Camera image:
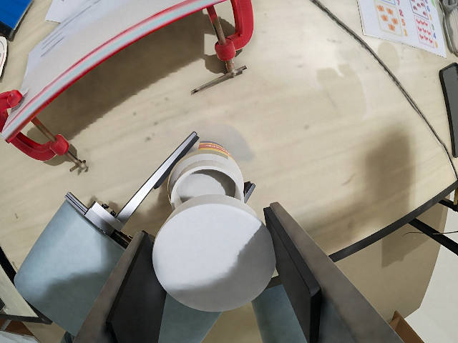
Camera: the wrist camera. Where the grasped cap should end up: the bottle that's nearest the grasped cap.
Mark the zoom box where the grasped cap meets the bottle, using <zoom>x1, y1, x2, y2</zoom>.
<zoom>170, 140, 350, 320</zoom>
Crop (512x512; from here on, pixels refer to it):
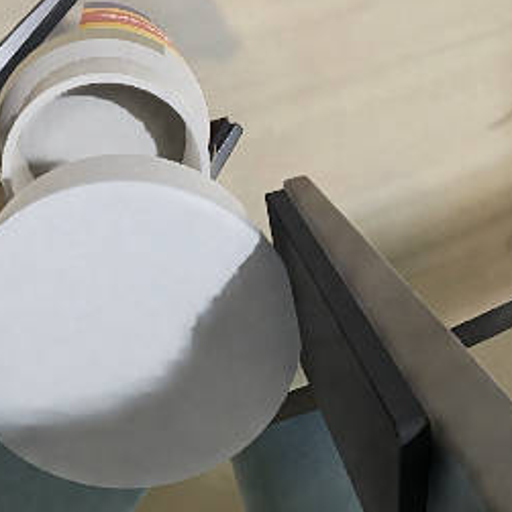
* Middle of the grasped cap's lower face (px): (125, 302)
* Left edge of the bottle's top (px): (0, 180)
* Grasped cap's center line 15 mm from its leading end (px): (125, 340)
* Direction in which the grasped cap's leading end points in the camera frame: [-0.06, -0.07, 1.00]
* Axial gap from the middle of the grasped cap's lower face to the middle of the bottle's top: 38.0 mm
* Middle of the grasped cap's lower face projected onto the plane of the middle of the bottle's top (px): (117, 210)
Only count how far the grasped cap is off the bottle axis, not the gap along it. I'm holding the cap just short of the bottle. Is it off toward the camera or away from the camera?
It's off away from the camera.
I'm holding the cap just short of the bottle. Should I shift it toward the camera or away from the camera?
I should shift it toward the camera.
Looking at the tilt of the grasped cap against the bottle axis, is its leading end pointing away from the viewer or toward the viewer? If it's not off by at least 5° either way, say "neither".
Away
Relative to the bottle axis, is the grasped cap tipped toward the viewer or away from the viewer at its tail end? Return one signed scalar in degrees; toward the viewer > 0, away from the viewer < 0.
10
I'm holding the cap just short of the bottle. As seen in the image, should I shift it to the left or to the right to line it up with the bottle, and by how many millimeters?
To the left, 2.2 mm
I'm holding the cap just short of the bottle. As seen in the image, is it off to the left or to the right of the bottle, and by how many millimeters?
To the right, 2.2 mm
